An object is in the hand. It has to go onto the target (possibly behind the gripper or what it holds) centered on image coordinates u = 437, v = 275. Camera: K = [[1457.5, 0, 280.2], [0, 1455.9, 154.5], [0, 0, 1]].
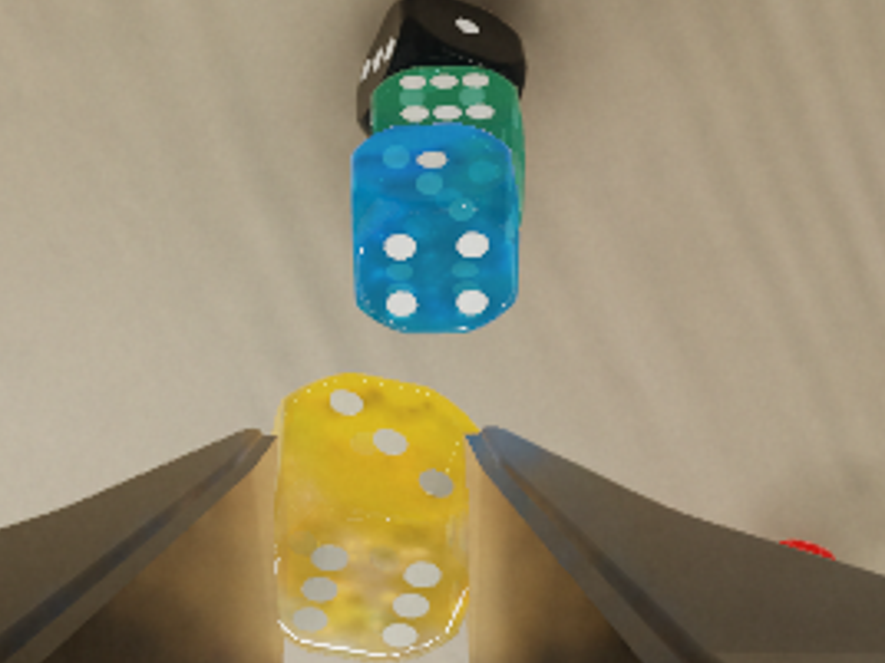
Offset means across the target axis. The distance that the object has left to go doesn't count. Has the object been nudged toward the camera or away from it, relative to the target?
Toward it

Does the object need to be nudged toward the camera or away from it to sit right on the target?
Away from it

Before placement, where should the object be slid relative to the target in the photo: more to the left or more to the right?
It should be slid more to the right.

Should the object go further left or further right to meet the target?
right

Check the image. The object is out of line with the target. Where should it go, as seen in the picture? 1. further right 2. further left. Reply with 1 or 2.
1
